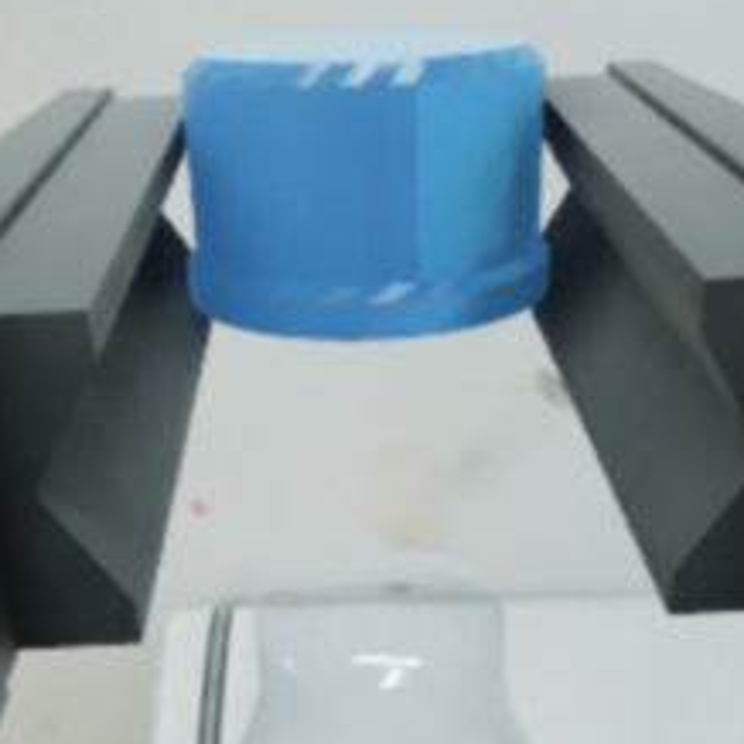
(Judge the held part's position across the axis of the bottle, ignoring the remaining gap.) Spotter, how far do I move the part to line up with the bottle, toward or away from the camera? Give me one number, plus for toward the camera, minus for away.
+2.4 mm
